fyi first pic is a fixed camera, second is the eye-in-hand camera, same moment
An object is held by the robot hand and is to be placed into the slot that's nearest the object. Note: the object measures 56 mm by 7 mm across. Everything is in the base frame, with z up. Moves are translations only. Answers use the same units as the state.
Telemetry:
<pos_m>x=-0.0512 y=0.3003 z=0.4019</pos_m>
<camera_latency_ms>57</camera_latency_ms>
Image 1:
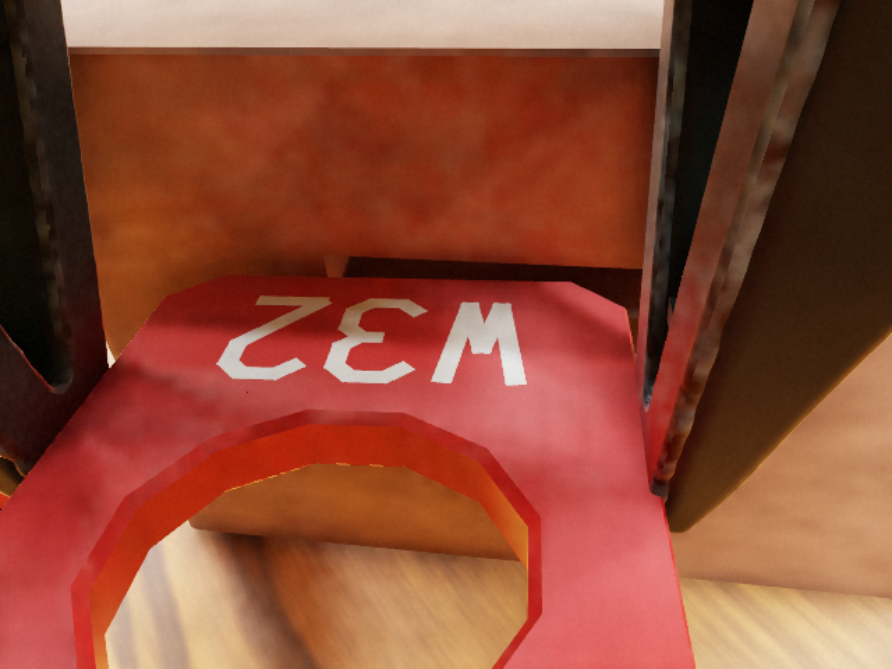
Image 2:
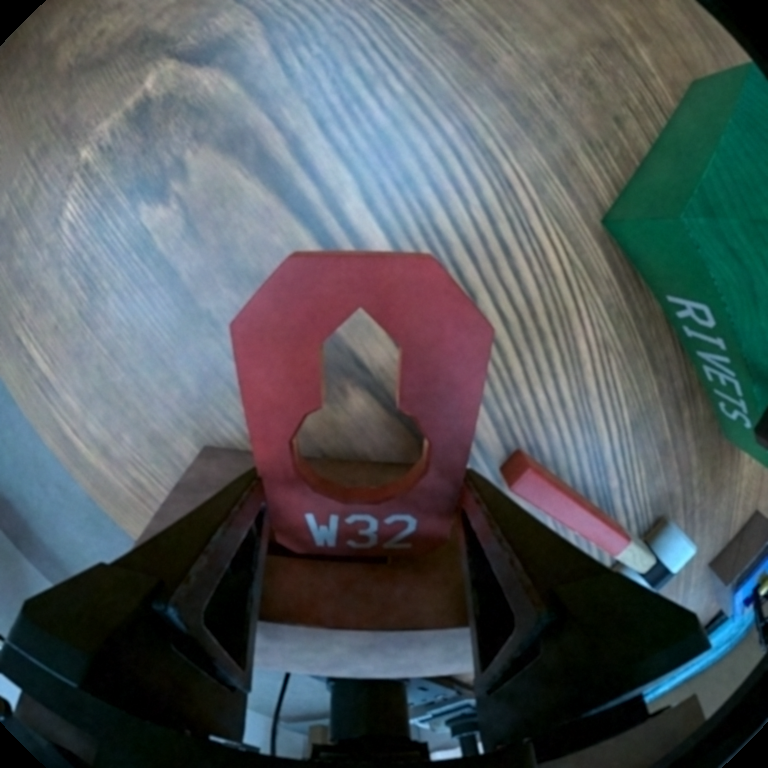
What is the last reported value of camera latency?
57 ms
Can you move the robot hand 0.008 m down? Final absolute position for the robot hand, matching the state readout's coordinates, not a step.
x=-0.0512 y=0.3003 z=0.3939
